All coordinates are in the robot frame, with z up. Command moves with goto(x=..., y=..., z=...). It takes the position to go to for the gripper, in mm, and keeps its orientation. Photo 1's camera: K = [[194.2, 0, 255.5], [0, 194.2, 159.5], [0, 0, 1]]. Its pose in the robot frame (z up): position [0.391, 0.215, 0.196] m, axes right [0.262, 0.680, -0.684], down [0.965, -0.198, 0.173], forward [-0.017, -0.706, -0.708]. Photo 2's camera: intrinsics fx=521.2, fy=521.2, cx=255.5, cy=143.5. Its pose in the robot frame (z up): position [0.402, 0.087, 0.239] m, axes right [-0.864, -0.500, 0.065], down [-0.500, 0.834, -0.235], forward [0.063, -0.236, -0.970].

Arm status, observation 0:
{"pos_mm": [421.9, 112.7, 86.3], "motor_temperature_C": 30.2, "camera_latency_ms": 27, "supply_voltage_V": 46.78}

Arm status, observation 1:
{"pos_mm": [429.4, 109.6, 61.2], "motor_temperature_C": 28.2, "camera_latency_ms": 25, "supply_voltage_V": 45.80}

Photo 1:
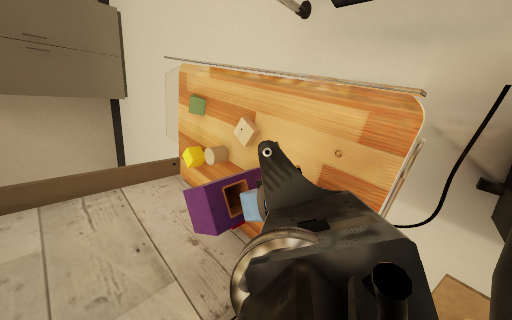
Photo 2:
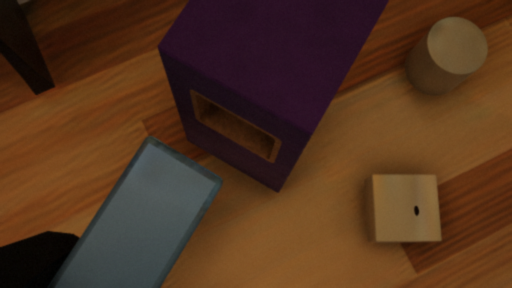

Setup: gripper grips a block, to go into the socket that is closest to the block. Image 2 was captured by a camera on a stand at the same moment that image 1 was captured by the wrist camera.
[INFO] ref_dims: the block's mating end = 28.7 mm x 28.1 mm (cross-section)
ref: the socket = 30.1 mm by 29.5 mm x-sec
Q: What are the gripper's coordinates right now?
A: [429.4, 109.6, 61.2]
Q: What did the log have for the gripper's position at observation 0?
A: [421.9, 112.7, 86.3]
